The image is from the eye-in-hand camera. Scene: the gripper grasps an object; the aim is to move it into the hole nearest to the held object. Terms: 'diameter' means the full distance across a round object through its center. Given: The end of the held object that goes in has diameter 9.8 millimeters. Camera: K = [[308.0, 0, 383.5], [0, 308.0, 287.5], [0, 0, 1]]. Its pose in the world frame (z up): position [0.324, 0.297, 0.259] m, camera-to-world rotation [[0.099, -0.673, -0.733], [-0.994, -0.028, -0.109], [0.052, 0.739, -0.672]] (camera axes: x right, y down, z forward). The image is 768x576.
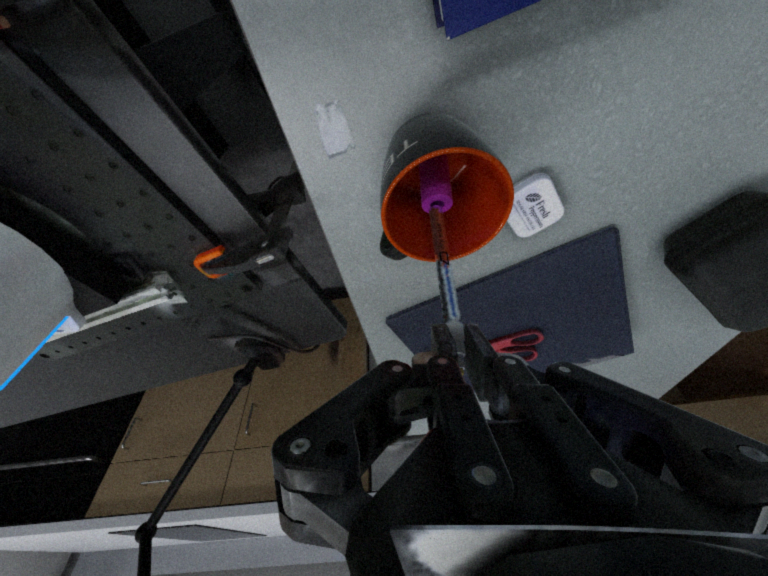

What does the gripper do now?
Swing the object's rear end 2 deg to the left and 14 deg further from the camera, pivoting on its leading end. Move the object 1.7 mm to the right and 2.2 mm further from the camera. Then push it straight in.
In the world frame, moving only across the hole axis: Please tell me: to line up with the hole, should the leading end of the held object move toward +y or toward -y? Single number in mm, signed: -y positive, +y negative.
2.3
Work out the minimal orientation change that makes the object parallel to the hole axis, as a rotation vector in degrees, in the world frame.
[2, -14, 1]
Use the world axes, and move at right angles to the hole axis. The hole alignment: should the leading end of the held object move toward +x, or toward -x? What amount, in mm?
1.5 mm -x
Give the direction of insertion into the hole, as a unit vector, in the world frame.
[0.35, 0.00, -0.94]
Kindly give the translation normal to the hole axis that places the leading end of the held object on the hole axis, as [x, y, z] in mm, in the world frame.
[-1.5, -2.3, -0.6]
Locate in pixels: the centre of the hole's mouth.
(437, 205)
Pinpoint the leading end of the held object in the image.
(435, 209)
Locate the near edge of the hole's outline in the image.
(436, 200)
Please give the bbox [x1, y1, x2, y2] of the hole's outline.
[430, 200, 444, 209]
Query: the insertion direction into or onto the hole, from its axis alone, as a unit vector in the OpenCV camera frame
[-0.01, -0.93, 0.37]
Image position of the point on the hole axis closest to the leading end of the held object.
(437, 211)
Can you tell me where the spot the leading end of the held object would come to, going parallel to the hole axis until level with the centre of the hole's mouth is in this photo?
(434, 203)
